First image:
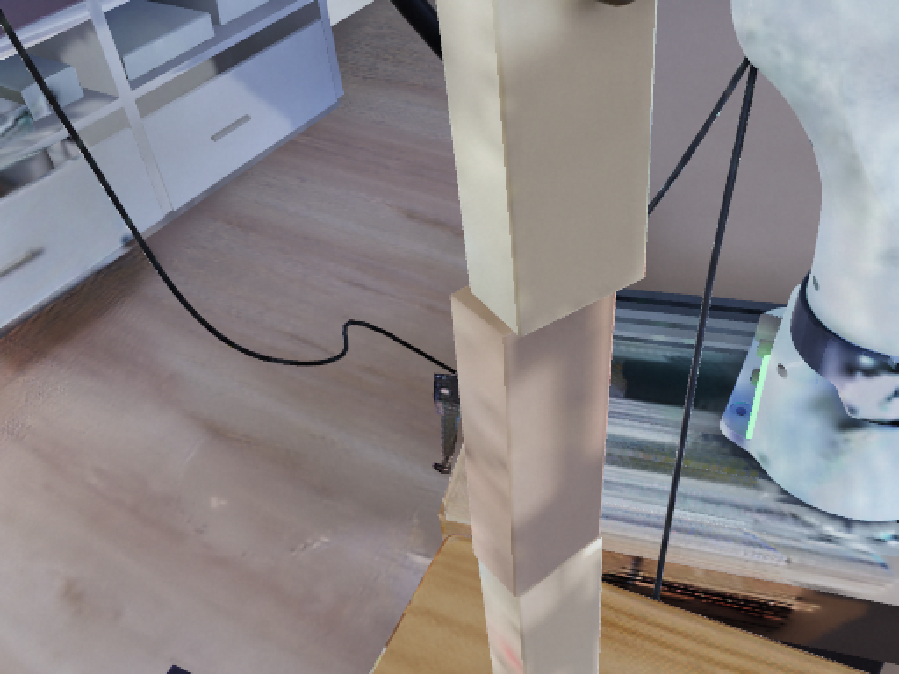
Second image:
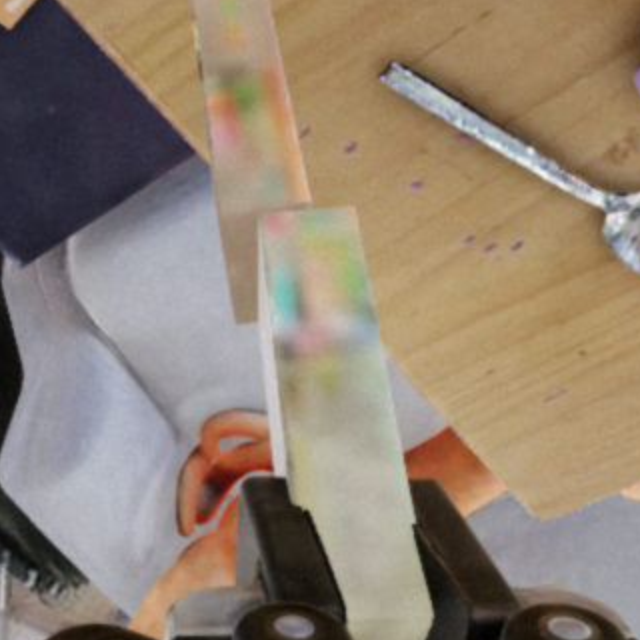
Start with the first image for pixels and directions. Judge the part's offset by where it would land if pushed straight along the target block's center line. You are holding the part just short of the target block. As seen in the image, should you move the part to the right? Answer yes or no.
No
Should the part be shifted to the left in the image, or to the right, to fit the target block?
It should be shifted to the left.
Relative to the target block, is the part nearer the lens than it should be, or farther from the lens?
Nearer
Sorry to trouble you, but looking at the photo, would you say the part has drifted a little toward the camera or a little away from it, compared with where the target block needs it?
toward
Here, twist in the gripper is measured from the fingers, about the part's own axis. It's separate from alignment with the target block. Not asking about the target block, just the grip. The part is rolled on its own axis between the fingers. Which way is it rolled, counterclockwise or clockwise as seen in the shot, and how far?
Counterclockwise, 7°
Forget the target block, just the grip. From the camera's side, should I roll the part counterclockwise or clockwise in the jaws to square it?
clockwise
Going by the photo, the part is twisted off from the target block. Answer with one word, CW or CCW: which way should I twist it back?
CCW
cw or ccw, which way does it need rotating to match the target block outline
ccw
